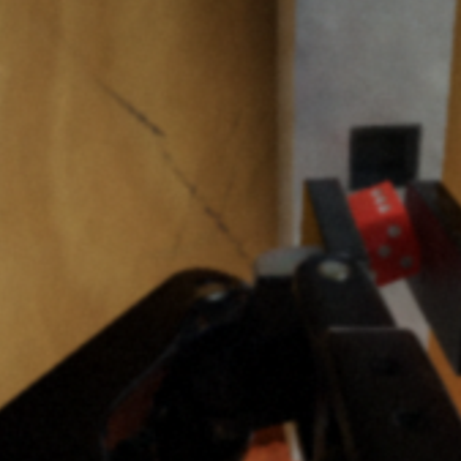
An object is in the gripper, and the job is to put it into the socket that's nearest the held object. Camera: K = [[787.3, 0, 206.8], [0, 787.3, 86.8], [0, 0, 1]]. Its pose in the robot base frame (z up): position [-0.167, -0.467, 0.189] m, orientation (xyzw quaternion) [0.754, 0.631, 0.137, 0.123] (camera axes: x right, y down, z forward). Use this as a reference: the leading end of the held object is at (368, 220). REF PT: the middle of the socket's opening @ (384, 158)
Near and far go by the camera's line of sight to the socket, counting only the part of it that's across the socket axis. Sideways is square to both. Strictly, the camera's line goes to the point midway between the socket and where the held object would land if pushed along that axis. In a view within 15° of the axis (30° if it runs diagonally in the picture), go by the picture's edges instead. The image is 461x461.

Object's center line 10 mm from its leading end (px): (378, 242)
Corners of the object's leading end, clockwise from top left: (325, 203), (389, 179), (411, 236), (348, 259)
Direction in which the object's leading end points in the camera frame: [0.00, -0.29, 0.96]
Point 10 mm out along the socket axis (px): (396, 178)
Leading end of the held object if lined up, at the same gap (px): (410, 200)
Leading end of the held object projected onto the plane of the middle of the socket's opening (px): (347, 175)
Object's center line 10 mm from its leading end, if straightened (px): (380, 246)

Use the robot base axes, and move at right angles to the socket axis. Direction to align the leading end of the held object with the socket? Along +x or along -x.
-x

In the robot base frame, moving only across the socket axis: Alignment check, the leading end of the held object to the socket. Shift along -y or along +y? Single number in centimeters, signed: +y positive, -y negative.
0.9

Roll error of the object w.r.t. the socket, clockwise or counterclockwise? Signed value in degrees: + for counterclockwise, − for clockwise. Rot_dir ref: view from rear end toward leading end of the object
21

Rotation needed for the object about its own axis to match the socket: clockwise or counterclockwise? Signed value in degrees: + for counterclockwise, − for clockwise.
-21

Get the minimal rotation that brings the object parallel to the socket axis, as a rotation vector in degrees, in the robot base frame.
[-2, 5, 0]

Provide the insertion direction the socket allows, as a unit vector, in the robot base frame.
[0.00, 0.00, -1.00]

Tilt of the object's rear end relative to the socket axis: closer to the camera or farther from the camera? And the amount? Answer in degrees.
5° closer

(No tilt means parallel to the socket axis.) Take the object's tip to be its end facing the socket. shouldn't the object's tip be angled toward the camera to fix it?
yes

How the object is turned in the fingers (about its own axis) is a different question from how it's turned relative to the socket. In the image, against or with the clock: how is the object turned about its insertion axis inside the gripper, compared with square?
against the clock

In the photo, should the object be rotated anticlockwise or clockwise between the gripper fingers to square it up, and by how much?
It should be rotated 23° clockwise between the fingers.
